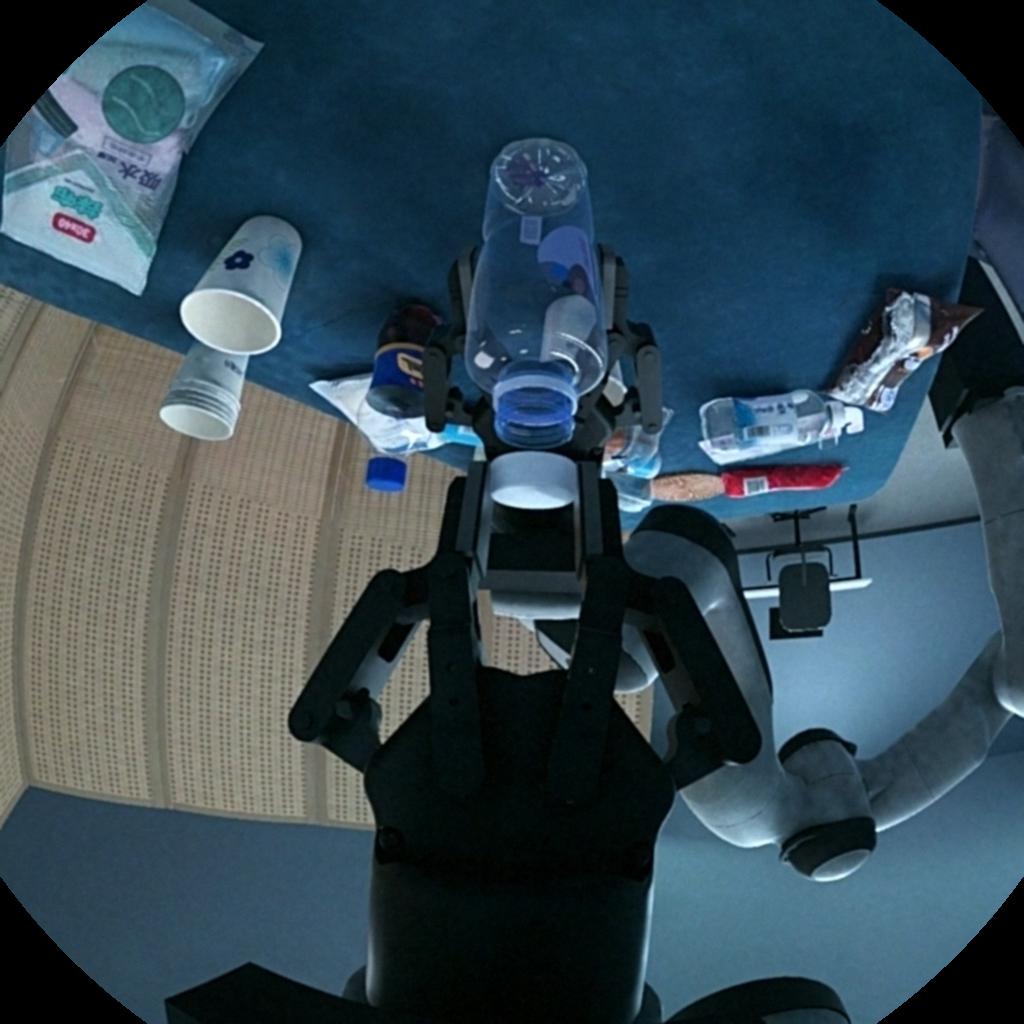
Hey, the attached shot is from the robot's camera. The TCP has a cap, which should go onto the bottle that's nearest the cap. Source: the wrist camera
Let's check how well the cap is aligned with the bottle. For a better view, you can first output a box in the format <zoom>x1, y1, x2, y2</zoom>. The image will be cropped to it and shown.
<zoom>480, 350, 640, 510</zoom>
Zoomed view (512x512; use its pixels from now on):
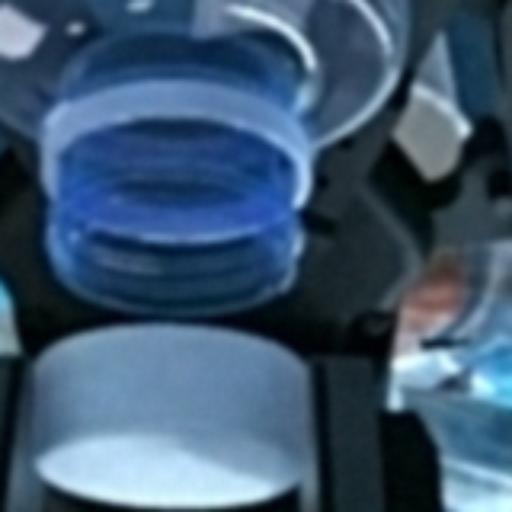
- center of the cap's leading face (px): (172, 375)
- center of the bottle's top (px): (173, 269)
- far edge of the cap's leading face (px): (170, 417)
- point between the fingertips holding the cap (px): (169, 447)
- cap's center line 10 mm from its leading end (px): (169, 458)
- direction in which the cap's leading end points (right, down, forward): [0.05, -0.97, 0.24]
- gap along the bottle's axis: 10.6 mm
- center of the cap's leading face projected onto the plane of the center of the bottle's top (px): (174, 291)

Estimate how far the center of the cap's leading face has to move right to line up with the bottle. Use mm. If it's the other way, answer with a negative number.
-0.2

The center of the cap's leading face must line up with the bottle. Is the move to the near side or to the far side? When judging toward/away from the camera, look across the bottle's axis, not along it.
near side

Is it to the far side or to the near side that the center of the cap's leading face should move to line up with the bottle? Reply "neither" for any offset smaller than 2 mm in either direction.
near side
